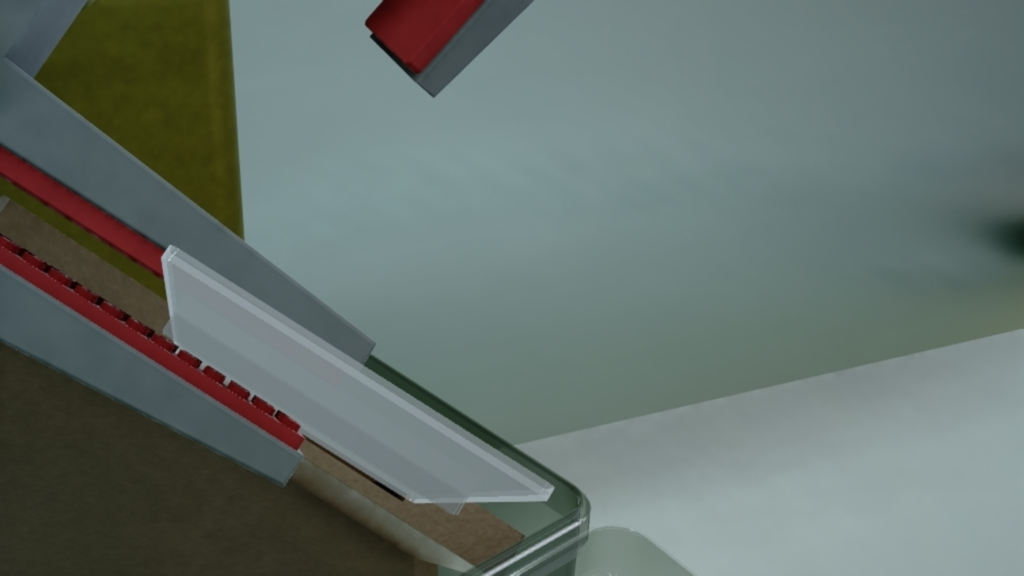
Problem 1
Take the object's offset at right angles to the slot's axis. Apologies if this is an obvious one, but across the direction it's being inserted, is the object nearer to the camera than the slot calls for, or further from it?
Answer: nearer
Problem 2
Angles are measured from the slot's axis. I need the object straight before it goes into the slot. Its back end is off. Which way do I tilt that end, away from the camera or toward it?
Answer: Away from the camera.
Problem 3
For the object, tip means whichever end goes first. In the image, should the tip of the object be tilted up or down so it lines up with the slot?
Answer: up
